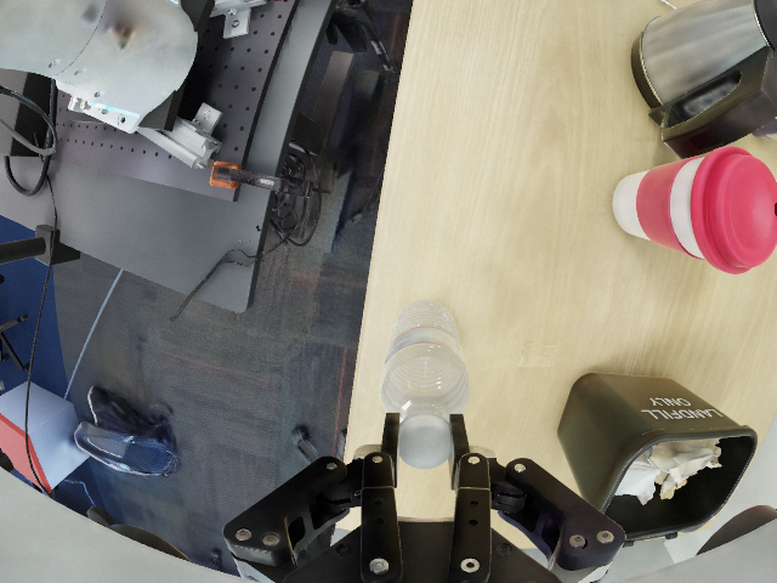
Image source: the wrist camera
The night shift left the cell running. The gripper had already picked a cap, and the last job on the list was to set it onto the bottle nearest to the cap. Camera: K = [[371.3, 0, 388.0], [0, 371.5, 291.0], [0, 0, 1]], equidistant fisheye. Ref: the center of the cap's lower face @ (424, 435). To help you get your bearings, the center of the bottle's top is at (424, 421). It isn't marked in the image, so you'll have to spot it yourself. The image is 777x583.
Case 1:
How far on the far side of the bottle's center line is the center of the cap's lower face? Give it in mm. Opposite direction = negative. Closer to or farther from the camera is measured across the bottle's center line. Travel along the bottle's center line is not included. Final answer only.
-10.9
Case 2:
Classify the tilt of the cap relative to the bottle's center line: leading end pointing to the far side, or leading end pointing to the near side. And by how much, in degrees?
Far side, 3.6°
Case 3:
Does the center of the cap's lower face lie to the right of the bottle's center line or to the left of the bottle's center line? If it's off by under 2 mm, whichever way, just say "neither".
neither
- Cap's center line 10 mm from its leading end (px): (424, 446)
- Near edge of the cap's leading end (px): (424, 411)
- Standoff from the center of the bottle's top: 31.0 mm
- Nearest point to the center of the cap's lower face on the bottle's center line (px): (423, 452)
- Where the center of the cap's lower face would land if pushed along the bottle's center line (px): (424, 405)
